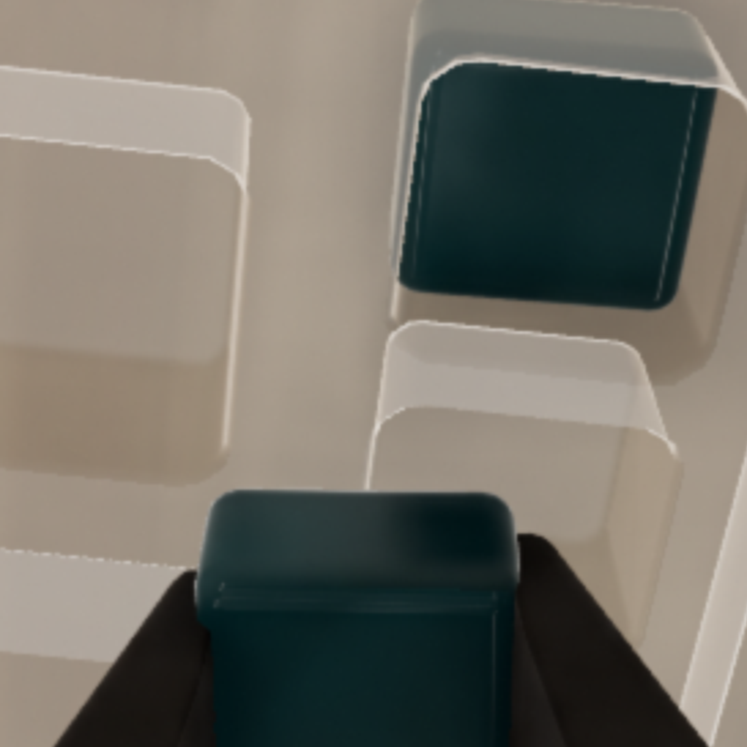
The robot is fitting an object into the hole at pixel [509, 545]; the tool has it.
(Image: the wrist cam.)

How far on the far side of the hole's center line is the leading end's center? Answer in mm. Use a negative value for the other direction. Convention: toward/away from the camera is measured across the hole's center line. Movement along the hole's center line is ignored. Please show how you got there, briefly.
Leading end at (362, 593), hole at (509, 545)
Gap along the axis ≈ 7.1 mm
Pushed straight in, it lands at (365, 519)
Its miss has a component of 28.1 px toward the camera
Scale that way ≈ 10.47 px/mm
Offset = 28.1 / 10.47 = 2.7 mm
Answer: -2.7

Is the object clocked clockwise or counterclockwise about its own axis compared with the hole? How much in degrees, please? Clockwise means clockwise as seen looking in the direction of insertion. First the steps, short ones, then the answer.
Across its leading end, its midline runs from (217, 591) to (509, 595)
Matched to the hole, that would run from (217, 577) to (507, 608)
So it's rolled about 7° counterclockwise
Answer: Counterclockwise, 7°

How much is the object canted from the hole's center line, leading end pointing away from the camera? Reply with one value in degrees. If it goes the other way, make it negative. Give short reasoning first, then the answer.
If it were straight, the object would be seen about 45° from end-on
It's seen about 45° from end-on
Its rear end leans 45 - 45 = 0°
Answer: 0

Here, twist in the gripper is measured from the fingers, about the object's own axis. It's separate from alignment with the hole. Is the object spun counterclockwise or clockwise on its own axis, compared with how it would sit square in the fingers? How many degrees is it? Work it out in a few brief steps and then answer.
Across its leading end, its midline runs from (217, 591) to (509, 595)
Square in the fingers, that would run from (217, 589) to (509, 596)
So it's rolled about 1° counterclockwise
Answer: Counterclockwise, 1°
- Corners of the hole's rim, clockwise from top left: (377, 404), (689, 437), (630, 674), (342, 645)
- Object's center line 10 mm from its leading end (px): (357, 711)
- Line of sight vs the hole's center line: 44°
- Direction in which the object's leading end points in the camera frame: [0.03, -0.40, 0.92]
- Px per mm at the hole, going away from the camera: 10.4
